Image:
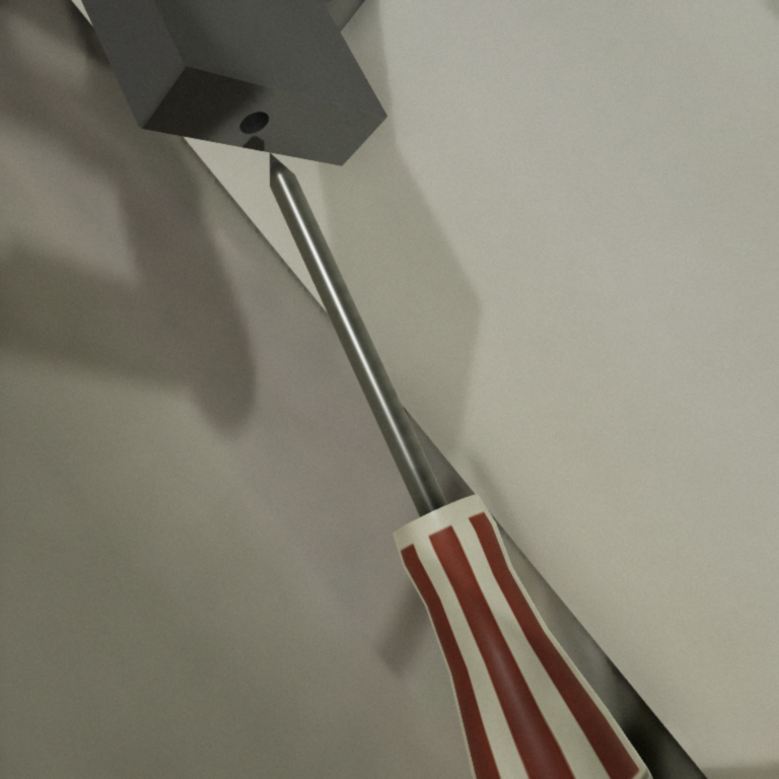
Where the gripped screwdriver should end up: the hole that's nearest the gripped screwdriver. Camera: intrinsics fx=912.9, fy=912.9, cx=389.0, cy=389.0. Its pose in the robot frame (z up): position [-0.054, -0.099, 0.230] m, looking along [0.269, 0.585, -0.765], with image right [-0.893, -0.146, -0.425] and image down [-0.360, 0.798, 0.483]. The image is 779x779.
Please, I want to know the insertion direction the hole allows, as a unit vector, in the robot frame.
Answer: [0.77, -0.45, -0.45]
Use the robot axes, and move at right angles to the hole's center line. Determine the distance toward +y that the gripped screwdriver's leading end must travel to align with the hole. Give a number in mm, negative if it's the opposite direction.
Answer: -0.1
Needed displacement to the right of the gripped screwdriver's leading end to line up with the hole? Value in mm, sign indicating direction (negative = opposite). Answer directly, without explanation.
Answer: -0.1
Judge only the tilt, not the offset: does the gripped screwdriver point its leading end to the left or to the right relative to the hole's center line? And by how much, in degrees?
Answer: 2 degrees right
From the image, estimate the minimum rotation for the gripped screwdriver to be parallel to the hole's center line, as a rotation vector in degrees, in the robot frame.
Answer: [3, 1, 4]
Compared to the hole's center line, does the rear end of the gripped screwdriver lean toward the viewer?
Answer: No
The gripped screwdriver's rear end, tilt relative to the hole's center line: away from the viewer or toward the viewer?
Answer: Away
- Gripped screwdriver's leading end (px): (269, 152)
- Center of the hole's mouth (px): (254, 123)
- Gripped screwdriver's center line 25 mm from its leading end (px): (318, 259)
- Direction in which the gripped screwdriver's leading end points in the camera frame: [-0.41, -0.89, 0.22]
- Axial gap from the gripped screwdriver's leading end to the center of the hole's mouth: 7.5 mm
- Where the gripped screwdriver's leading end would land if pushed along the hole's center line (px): (254, 123)
